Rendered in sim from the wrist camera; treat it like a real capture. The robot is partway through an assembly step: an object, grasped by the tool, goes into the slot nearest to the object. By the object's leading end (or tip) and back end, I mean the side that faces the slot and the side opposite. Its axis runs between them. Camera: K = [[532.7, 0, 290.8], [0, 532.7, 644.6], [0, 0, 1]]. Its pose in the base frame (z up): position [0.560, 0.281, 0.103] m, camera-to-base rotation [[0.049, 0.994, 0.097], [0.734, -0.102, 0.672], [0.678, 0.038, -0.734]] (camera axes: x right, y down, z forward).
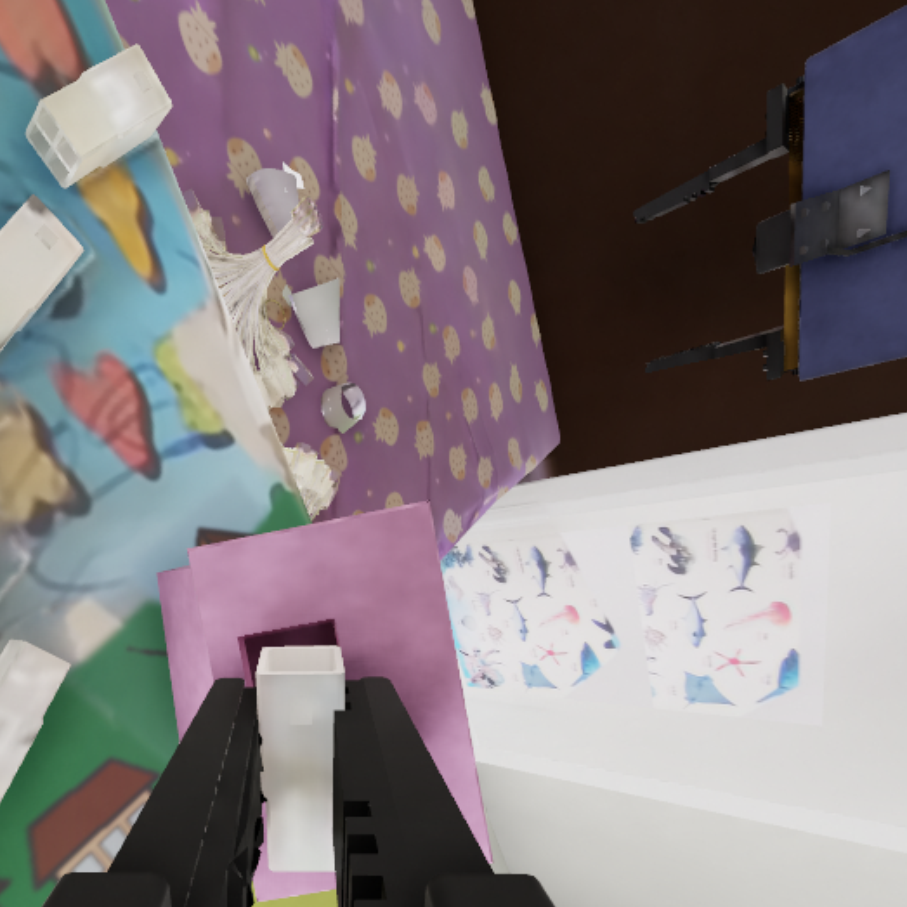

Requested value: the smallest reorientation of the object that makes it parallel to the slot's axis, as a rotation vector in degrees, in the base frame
[0, -10, -10]
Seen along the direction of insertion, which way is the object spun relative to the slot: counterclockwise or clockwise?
It's spun clockwise.
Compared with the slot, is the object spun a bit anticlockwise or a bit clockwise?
clockwise
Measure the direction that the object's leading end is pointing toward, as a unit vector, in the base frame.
[-0.21, 0.69, -0.69]
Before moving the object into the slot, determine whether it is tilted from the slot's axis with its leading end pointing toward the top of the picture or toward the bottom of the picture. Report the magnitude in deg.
Up, 14.7 degrees
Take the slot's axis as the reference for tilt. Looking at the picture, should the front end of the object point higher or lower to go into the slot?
lower
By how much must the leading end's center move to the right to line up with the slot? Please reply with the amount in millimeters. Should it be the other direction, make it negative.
0.4
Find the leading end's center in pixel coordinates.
(302, 740)
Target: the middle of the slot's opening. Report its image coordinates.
(305, 734)
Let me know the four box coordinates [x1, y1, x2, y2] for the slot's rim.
[237, 618, 374, 847]
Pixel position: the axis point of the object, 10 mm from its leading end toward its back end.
(302, 782)
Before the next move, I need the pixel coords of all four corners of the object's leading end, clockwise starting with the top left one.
(262, 646), (339, 645), (339, 824), (269, 824)
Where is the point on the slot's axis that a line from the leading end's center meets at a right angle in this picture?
(305, 740)
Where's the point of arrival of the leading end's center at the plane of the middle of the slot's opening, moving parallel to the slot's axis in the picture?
(303, 734)
